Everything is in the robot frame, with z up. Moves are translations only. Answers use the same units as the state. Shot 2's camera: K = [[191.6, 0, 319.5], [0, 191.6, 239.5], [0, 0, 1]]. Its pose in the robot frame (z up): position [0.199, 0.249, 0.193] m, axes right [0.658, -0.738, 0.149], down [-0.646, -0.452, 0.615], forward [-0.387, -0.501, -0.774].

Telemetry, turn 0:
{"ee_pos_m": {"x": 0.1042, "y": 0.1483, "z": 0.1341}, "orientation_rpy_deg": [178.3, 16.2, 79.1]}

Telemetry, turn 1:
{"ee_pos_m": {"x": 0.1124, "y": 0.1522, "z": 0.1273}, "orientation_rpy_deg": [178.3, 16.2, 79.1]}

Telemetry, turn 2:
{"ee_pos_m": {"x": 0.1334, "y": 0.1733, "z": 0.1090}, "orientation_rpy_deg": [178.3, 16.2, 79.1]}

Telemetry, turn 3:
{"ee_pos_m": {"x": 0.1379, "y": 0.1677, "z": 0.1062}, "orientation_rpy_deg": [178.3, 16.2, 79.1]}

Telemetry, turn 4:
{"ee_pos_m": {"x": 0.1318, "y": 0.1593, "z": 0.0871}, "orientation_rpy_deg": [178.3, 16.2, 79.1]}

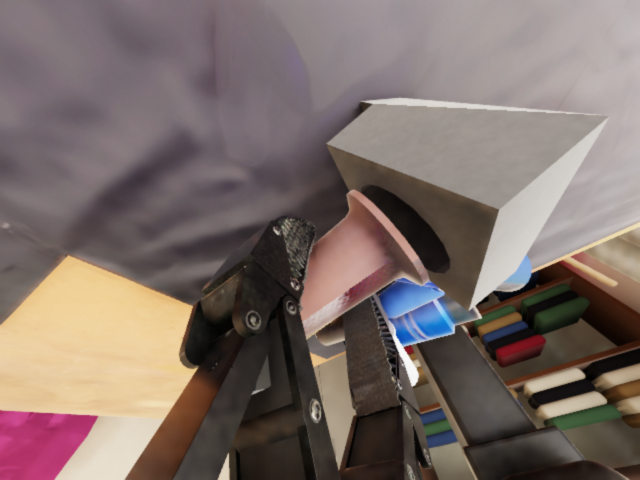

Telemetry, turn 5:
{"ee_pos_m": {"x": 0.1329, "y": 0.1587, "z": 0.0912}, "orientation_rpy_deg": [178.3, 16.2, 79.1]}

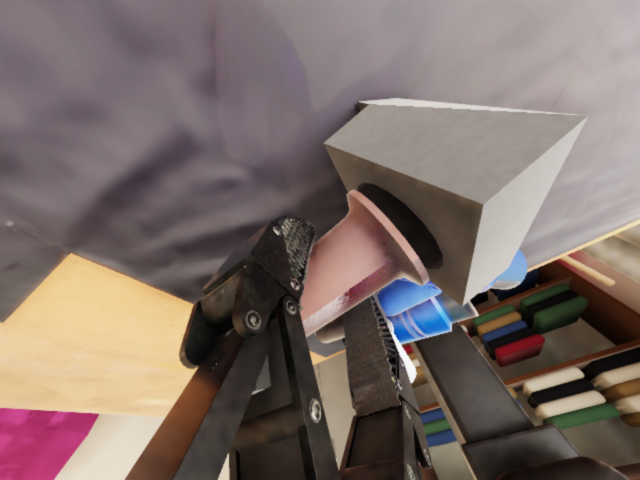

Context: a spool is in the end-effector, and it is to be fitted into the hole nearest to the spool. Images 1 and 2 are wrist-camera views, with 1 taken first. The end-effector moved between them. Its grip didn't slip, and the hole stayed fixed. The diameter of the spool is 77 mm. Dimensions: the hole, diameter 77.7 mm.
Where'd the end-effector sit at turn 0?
{"x": 0.1042, "y": 0.1483, "z": 0.1341}
